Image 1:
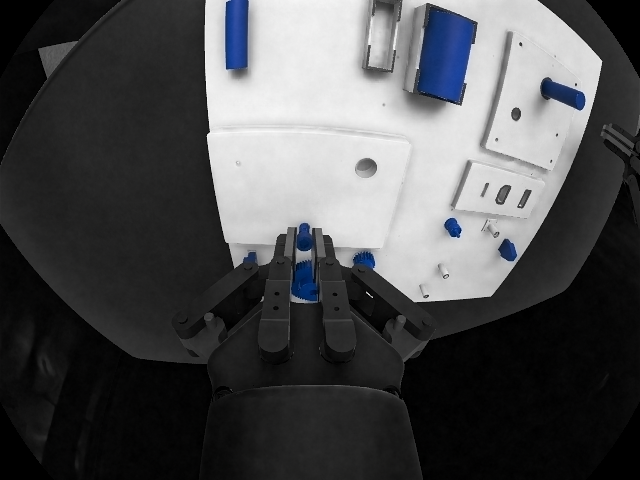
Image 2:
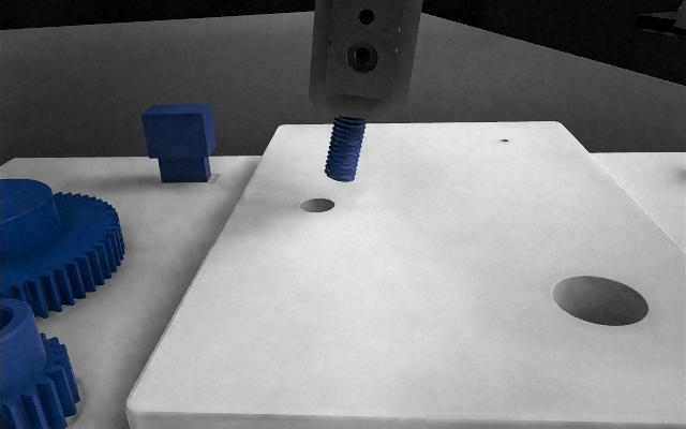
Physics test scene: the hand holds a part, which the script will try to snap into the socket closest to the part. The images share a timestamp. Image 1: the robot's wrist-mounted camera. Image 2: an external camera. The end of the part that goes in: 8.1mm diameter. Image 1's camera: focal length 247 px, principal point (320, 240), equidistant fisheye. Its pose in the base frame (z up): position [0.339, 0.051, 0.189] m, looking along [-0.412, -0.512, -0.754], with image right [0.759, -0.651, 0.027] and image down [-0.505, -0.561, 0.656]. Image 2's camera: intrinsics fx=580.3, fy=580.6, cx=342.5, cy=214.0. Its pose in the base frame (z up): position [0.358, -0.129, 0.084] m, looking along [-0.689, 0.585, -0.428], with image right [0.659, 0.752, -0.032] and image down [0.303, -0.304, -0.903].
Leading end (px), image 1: (304, 227)
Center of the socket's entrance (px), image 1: (304, 227)
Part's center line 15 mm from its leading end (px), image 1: (304, 235)
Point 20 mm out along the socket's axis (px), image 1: (304, 242)
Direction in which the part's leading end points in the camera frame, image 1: [-0.05, -0.47, 0.88]
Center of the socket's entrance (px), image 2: (317, 204)
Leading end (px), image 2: (339, 175)
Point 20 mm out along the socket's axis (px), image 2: (313, 132)
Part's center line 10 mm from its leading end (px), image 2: (346, 139)
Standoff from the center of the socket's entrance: 8.2 mm
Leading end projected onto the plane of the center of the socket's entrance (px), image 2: (340, 204)
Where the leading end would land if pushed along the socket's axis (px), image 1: (304, 221)

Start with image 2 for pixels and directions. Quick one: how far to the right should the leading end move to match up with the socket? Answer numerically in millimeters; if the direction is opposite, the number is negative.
-6.1

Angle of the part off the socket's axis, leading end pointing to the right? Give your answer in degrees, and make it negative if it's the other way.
-12.6

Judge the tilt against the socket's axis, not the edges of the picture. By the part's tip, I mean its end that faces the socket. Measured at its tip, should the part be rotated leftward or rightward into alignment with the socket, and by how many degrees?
Rightward, 12.6°

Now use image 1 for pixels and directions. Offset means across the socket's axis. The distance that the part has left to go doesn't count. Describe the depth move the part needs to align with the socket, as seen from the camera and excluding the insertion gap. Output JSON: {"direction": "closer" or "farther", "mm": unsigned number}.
{"direction": "farther", "mm": 6.1}
